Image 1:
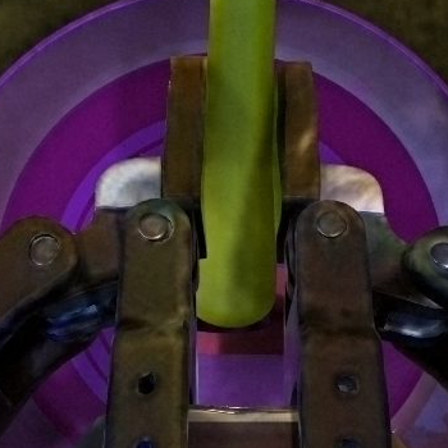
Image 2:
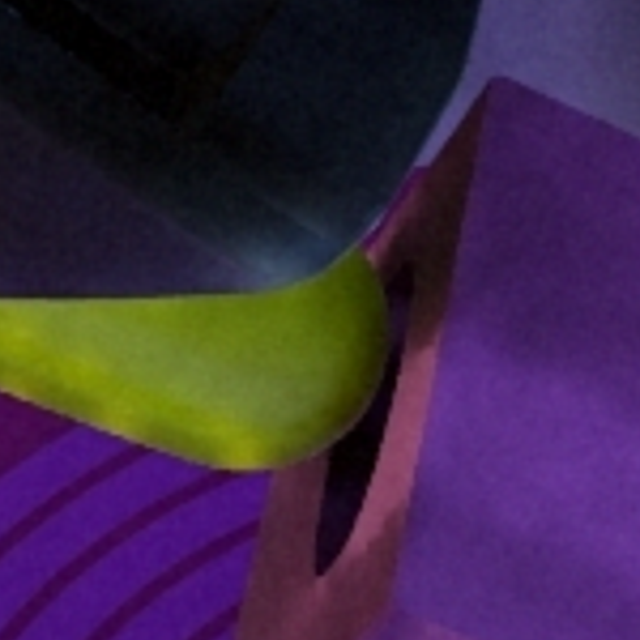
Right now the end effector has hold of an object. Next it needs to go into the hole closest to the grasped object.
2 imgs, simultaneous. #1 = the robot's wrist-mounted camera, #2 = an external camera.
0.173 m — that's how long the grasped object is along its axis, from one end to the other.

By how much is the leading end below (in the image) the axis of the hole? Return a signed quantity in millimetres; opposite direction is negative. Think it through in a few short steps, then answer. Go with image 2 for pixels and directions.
Leading end at (384, 369), hole at (364, 414)
Gap along the axis ≈ 0.2 mm
Pushed straight in, it lands at (386, 370)
Its miss has a component of 49.4 px toward the top of the picture
Scale that way ≈ 15.13 px/mm
Offset = 49.4 / 15.13 = 3.3 mm
So: -3.3

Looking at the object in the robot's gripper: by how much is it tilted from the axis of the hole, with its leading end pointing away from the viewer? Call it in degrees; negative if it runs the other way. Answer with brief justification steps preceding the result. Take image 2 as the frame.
If it were straight, the object would be seen about 77° from end-on
It's seen about 83° from end-on
Its back end leans 83 - 77 = 6° away from the viewer, so its leading end points toward the viewer
So: -6

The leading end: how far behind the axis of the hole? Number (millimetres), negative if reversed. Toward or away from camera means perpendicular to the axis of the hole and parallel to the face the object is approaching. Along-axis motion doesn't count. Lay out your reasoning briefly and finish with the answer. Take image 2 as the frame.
Image 2: leading end at (384, 369), hole at (364, 414)
Image 1: leading end at (229, 324), hole at (222, 317)
Let g be the gap along the axis, d the offset away from image 2's camera, and s the offset downward in image 2
s ≈ -3.3 mm
In image 2 it looks 0.0 mm out along the axis: 0.98 g + 0.22 d = 0.0
In image 1 it looks 1.9 mm across the axis (right is positive): 0.67 d - 0.74 s = 1.9
Solving: g = 0.2 mm, d = -0.8 mm
So: -0.8

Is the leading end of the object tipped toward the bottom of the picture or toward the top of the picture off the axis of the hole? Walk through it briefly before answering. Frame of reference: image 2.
Leading end at (384, 369)
10 mm back along its center line: (241, 320)
If it were straight, that would be at (246, 310)
The difference has a component of 10.8 px toward the bottom of the picture
At about 15.28 px/mm, that's 10.8 / 15.28 = 0.7 mm
Its back end leans asin(0.7 / 10) = 4° that way, so its leading end points toward the top of the picture
So: Up
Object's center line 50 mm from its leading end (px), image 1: (237, 155)
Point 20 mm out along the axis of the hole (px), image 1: (223, 262)
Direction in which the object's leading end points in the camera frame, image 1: [-0.04, 0.84, 0.55]
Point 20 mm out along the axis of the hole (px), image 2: (88, 297)
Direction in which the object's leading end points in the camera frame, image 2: [0.94, 0.32, 0.12]
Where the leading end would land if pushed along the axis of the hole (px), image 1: (229, 325)

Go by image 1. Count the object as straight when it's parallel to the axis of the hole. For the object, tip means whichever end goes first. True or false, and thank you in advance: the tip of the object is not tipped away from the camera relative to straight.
True

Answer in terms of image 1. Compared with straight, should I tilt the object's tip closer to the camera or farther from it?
Farther from the camera.
